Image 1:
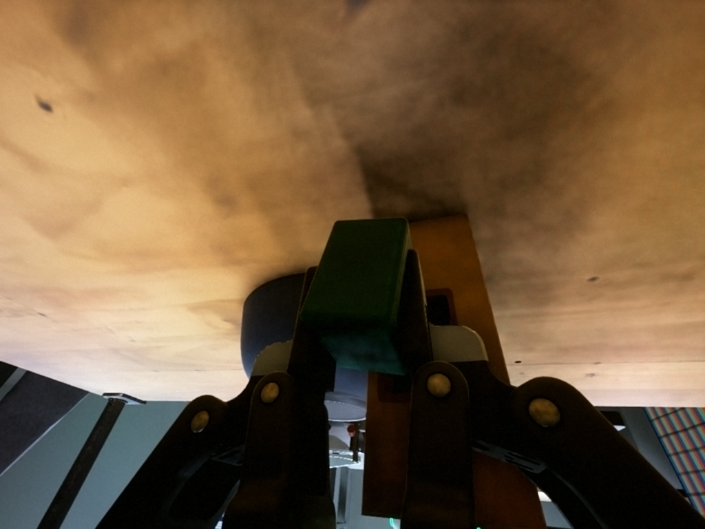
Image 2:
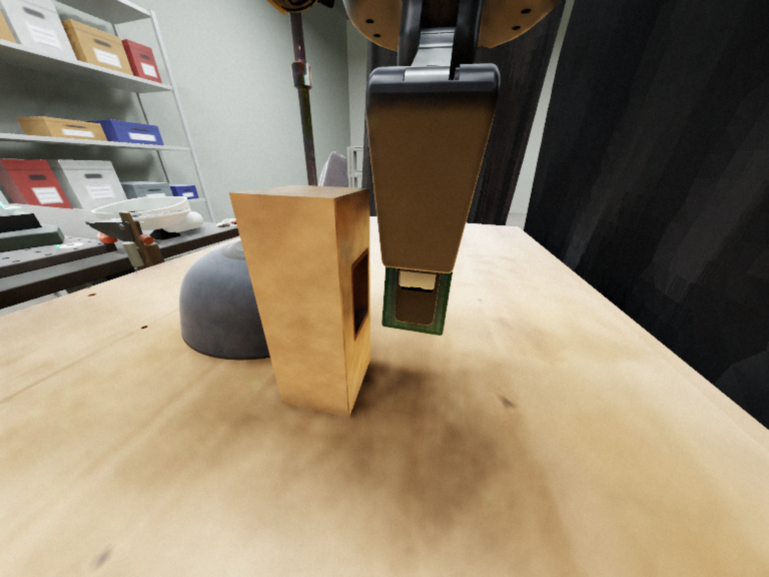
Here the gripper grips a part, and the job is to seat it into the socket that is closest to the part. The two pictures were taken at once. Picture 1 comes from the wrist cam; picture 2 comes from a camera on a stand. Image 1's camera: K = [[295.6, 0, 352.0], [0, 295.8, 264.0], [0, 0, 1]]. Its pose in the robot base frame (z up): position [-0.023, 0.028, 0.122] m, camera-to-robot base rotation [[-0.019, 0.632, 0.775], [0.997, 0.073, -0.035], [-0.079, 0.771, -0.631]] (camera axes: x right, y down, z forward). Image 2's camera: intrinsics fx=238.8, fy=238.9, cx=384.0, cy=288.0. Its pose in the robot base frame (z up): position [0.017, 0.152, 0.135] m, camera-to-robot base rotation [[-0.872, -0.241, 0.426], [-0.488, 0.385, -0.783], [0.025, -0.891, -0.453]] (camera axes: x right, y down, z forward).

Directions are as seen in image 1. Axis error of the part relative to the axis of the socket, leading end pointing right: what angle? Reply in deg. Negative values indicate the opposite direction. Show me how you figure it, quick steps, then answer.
Leading end at [380, 321]
30 mm back along its center line: [361, 274]
If it were straight, that would be at [359, 274]
The difference has a component of 1.7 px right
At about 3.24 px/mm, that's 1.7 / 3.24 = 0.5 mm
Its tail end leans asin(0.5 / 30) = 1° that way, so its leading end points left
Final answer: -1

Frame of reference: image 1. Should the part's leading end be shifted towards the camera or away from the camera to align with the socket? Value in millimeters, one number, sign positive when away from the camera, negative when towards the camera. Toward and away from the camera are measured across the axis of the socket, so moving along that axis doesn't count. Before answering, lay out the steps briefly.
Image 1: leading end at [380, 321], socket at [417, 339]
Image 2: leading end at [387, 289], socket at [361, 293]
Let g be the gap along the axis, d the offset away from image 1's camera, and s the offset to the right in image 1
s ≈ -11.3 mm
In image 1 it looks 9.5 mm out along the axis: 0.44 g + 0.89 d + 0.09 s = 9.5
In image 2 it looks 15.6 mm out along the axis: 0.97 g + 0.19 d - 0.18 s = 15.6
Solving: g = 12.9 mm, d = 5.4 mm
Final answer: -5.4

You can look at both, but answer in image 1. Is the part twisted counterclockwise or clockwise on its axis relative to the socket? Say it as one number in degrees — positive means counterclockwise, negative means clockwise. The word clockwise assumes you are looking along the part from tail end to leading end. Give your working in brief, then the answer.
Across its leading end, its midline runs from [349, 319] to [414, 324]
Matched to the socket, that would run from [348, 323] to [414, 319]
So it's rolled about 9° clockwise
Final answer: -9

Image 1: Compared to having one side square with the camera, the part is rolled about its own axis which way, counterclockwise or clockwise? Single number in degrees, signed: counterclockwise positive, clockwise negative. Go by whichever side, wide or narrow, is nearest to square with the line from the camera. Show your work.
Across its leading end, its midline runs from [349, 319] to [414, 324]
Square to the camera, that would run from [349, 334] to [411, 309]
So it's rolled about 29° clockwise
Final answer: -29

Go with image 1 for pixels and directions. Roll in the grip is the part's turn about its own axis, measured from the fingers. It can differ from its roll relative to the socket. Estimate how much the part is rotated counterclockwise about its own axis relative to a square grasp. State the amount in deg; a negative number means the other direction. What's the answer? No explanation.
-11

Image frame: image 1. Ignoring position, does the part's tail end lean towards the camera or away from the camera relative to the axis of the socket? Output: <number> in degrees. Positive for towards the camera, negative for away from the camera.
0
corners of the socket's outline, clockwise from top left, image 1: [384, 300], [447, 294], [461, 392], [383, 393]
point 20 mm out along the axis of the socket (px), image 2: [395, 297]
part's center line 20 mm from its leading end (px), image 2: [419, 294]
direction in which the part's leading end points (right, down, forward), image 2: [-0.98, -0.13, 0.18]
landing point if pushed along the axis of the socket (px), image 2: [367, 287]
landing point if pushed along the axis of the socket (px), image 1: [387, 337]
